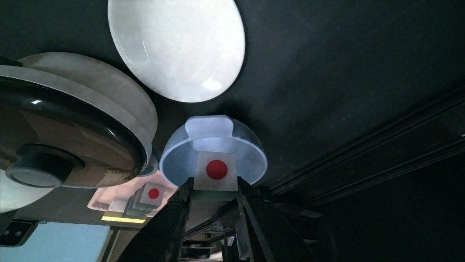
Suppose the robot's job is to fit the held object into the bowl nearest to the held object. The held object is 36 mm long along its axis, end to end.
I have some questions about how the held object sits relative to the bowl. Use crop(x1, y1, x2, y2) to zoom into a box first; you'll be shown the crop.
crop(50, 10, 300, 260)
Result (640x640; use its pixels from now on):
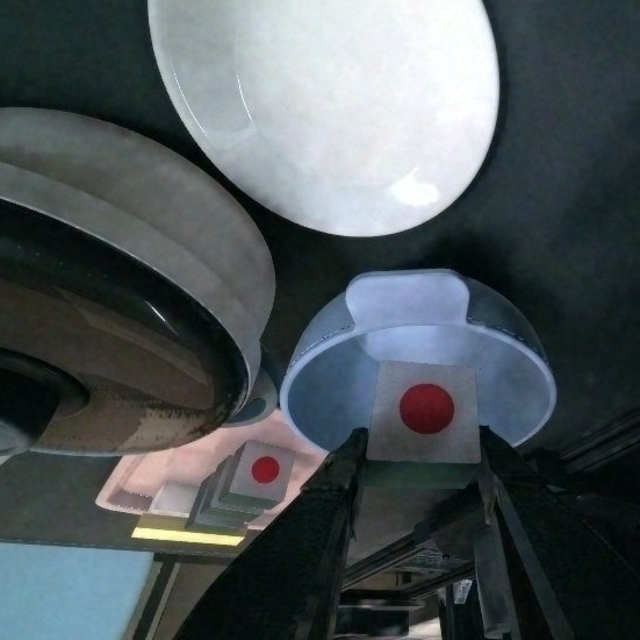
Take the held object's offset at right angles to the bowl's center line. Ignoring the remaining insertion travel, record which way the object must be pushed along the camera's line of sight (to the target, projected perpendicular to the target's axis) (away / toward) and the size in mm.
Away, 28.5 mm
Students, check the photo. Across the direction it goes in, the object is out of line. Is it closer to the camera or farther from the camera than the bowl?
Closer
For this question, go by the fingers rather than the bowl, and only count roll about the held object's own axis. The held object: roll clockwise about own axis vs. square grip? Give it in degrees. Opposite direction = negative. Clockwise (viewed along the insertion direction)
+5
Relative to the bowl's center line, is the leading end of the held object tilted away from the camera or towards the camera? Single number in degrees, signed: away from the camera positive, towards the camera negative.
-1
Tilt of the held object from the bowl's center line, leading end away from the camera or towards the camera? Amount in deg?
towards, 1 degree
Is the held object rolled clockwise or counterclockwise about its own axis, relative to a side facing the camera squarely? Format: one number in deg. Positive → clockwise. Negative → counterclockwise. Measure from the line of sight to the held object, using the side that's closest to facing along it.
+7
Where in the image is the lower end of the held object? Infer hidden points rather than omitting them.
[424, 379]
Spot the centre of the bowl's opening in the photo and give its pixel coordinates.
[424, 414]
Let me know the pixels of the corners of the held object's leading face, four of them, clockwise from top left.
[379, 359], [475, 367], [463, 397], [377, 391]
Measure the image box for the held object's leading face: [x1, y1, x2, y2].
[377, 359, 475, 397]
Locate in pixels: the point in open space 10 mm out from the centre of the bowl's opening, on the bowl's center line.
[425, 435]
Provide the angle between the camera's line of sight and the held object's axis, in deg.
56 degrees
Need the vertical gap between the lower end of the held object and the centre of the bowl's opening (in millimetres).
1.5 mm
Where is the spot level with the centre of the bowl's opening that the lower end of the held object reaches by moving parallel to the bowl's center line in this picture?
[424, 376]
